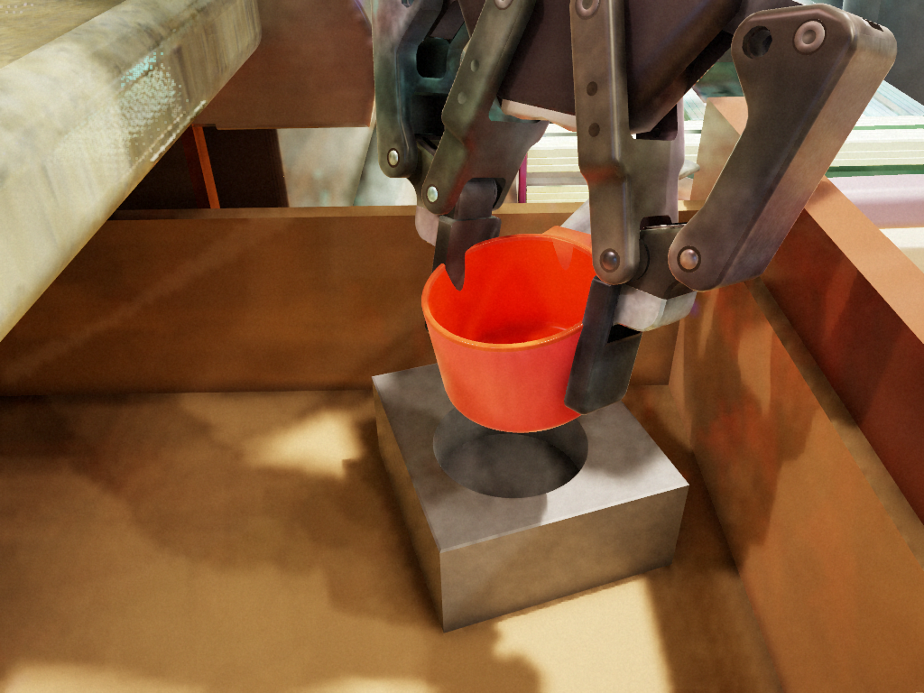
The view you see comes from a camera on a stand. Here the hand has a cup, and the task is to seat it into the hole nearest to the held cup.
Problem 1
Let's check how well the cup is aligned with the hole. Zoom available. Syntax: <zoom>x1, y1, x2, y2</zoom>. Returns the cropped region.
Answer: <zoom>330, 223, 800, 693</zoom>
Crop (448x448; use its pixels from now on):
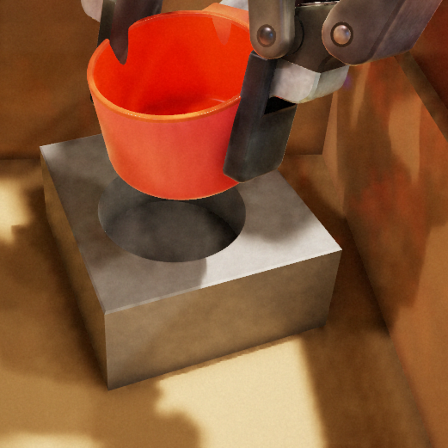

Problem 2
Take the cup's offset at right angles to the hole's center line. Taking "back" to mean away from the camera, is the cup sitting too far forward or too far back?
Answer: too far forward

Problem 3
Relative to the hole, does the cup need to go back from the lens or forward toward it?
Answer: Back from the lens, 16.2 mm.
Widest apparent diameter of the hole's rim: 148 px
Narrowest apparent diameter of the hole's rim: 100 px
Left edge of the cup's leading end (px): (114, 151)
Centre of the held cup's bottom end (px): (188, 147)
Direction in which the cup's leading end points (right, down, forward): [0.16, 0.75, 0.64]
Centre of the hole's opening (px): (171, 207)
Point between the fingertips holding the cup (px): (177, 143)

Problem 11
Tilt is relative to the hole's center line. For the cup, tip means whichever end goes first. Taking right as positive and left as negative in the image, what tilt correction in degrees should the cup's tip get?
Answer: -8°
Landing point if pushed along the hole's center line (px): (184, 239)

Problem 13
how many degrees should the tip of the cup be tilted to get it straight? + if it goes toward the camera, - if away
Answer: +6°
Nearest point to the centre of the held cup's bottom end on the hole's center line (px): (174, 118)
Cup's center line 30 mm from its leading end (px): (178, 73)
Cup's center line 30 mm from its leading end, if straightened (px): (191, 67)
